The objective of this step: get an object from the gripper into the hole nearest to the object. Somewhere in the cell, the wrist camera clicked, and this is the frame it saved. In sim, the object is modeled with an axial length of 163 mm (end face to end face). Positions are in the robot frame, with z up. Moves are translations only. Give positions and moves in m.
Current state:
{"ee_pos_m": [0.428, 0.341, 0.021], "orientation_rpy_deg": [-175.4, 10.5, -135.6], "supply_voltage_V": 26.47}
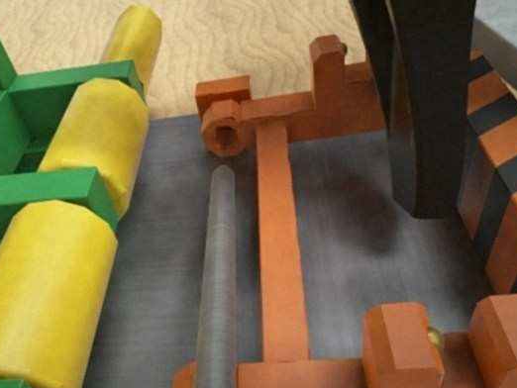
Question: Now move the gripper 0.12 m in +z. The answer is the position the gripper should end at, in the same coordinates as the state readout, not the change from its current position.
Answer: [0.428, 0.341, 0.141]
